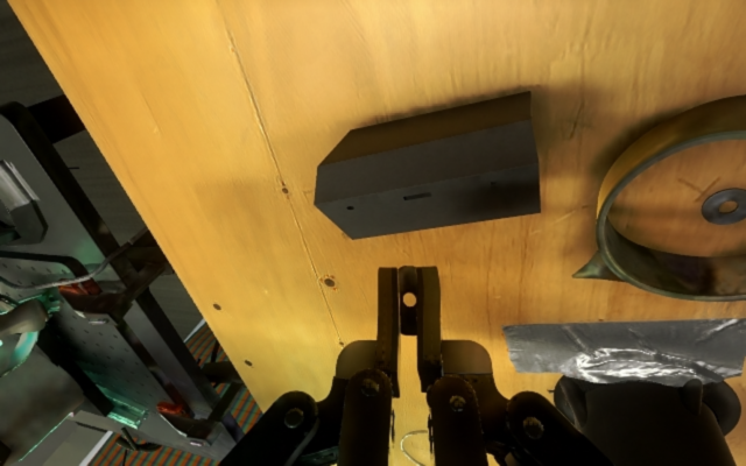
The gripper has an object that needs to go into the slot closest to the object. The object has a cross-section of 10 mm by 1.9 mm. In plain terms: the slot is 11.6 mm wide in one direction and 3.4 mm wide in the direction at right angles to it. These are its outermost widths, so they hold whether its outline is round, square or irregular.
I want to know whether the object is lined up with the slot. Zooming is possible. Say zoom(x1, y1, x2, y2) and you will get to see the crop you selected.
zoom(310, 180, 530, 400)
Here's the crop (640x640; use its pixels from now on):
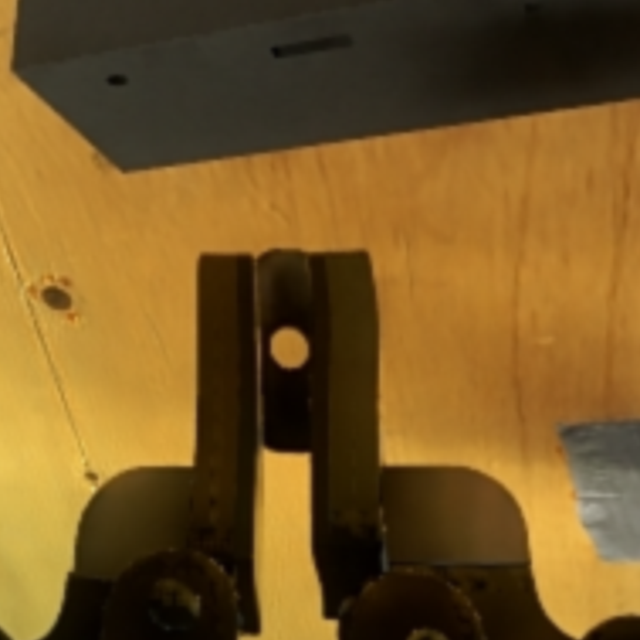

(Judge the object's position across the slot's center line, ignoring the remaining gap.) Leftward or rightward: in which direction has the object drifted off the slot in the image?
Leftward

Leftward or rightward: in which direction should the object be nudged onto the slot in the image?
Rightward

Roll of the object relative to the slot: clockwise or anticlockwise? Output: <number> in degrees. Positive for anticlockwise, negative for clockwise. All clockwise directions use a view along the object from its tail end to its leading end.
-27

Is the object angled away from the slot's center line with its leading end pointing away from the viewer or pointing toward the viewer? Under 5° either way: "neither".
neither

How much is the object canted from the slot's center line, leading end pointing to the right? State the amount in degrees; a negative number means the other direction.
0
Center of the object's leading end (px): (288, 250)
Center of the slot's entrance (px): (311, 46)
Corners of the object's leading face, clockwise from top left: (256, 246), (321, 249), (318, 254), (254, 250)
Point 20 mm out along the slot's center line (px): (315, 177)
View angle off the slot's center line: 60°
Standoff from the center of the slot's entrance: 30.5 mm
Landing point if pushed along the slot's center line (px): (284, 45)
